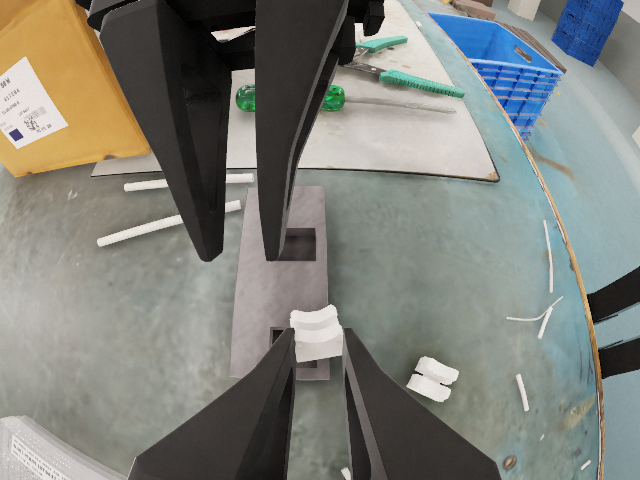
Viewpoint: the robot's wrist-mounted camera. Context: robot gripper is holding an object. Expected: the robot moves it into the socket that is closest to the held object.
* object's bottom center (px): [316, 342]
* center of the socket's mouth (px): [292, 347]
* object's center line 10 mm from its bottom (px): [316, 328]
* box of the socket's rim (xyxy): [268, 326, 316, 367]
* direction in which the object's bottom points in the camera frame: [0.02, 0.82, 0.57]
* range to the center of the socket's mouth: 13.2 cm
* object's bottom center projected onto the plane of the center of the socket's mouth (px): [317, 344]
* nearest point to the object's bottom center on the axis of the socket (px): [291, 345]
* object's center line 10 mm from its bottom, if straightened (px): [316, 339]

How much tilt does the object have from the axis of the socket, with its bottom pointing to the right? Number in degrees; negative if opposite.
1

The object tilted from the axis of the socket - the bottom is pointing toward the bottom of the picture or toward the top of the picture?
down

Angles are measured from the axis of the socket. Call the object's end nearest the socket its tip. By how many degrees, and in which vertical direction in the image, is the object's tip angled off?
27° down

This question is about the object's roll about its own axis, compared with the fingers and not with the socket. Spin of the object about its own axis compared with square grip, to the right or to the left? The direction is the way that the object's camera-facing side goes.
right

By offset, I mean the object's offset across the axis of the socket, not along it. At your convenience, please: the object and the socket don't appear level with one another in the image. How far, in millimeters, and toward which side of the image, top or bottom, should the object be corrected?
Toward the bottom, 1.2 mm

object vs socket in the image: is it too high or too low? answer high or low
high

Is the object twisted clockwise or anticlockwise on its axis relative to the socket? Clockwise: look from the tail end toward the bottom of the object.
anticlockwise

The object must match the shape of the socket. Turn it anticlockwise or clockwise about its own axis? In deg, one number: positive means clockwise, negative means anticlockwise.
10

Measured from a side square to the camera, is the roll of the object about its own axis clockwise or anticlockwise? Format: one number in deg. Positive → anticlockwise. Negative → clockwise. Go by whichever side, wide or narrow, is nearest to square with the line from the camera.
8
